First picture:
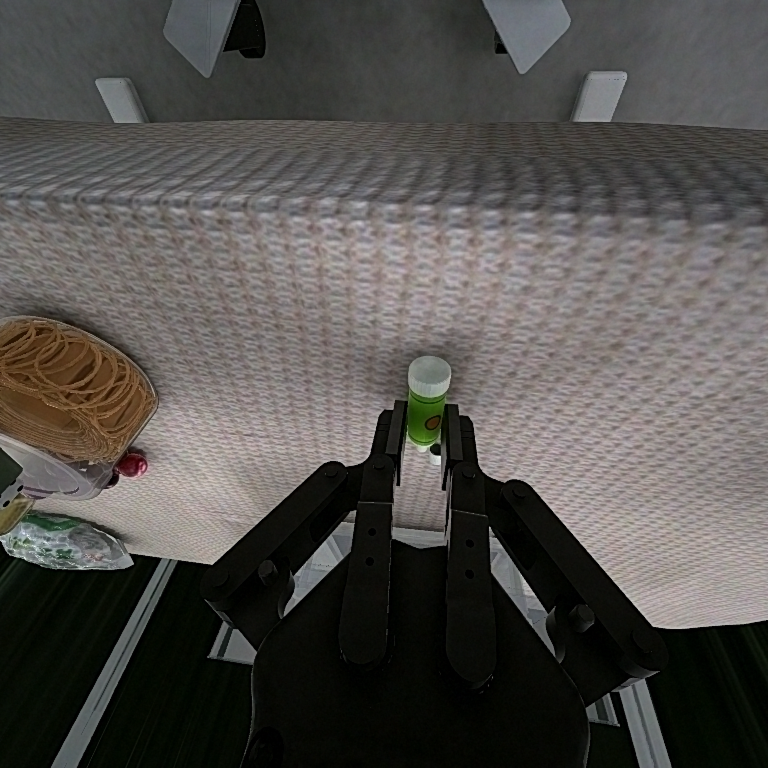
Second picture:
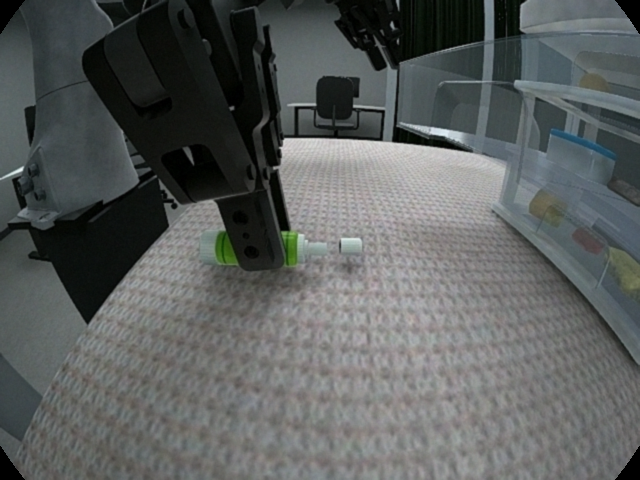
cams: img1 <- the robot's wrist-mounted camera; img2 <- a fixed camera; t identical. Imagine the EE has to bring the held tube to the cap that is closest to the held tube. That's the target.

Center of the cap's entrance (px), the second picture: (340, 246)
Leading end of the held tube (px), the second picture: (326, 249)
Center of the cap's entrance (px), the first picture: (437, 449)
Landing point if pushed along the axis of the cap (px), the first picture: (421, 454)
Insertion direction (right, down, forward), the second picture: [1.00, 0.01, 0.02]
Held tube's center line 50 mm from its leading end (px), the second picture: (230, 247)
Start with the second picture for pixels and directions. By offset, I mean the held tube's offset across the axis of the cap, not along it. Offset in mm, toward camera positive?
10.6 mm
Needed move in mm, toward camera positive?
-10.6 mm
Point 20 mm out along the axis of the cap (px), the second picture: (303, 246)
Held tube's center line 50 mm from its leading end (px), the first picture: (427, 390)
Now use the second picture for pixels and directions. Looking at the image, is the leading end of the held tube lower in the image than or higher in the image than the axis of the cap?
Lower
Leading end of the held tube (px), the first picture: (421, 447)
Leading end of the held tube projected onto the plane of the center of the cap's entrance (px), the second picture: (342, 249)
